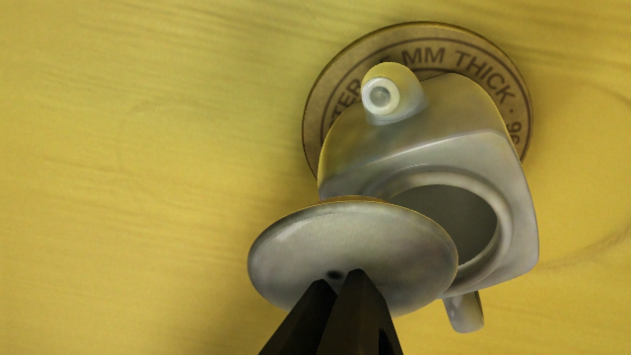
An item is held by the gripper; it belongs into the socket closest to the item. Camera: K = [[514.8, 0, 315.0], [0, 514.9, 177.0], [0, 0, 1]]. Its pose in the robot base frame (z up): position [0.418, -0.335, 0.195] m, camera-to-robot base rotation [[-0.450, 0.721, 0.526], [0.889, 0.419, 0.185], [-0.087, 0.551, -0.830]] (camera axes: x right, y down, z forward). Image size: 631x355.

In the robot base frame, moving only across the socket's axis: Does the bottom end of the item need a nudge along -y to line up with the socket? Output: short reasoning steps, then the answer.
Move right ≈ 23.9 mm, along [-0.56, 0.83, 0.00]
Move farther from the camera ≈ 12.7 mm, along [0.83, 0.56, 0.00]
y: 23.9 × 0.83 + 12.7 × 0.56 = 26.9 mm
=> No
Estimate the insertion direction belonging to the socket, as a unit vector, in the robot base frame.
[0.00, 0.00, -1.00]
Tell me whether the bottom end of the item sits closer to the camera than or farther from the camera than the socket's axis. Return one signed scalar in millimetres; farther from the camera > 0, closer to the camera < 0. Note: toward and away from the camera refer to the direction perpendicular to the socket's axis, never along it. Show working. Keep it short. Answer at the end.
Leading end at (350, 236), socket at (433, 240)
Gap along the axis ≈ 11.7 mm
Pushed straight in, it lands at (351, 211)
Its miss has a component of 33.0 px closer to the camera
Scale that way ≈ 2.59 px/mm
Offset = 33.0 / 2.59 = 12.7 mm
=> -12.7
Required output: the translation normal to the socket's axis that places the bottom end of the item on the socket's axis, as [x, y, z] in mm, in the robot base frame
[-2.9, 27.0, 0.0]
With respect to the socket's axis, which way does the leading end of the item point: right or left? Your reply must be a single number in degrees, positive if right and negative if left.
-2
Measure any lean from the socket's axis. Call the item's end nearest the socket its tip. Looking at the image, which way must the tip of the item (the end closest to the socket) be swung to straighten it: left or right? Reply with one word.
right
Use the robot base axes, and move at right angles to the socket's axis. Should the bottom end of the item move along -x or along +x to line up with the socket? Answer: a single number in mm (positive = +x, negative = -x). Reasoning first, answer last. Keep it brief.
Move right ≈ 23.9 mm, along [-0.56, 0.83, 0.00]
Move farther from the camera ≈ 12.7 mm, along [0.83, 0.56, 0.00]
x: 23.9 × -0.56 + 12.7 × 0.83 = -2.8 mm
=> -2.8
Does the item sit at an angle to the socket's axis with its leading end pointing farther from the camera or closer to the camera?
Closer
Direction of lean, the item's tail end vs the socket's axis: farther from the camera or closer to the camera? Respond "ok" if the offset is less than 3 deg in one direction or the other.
Farther
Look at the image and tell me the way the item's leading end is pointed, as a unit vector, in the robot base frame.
[-0.18, -0.17, -0.97]
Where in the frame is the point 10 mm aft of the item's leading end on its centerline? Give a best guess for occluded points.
(351, 267)
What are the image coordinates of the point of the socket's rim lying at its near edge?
(432, 185)
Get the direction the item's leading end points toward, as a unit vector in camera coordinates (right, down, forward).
[0.01, -0.73, 0.68]
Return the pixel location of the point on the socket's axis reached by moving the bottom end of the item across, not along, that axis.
(437, 267)
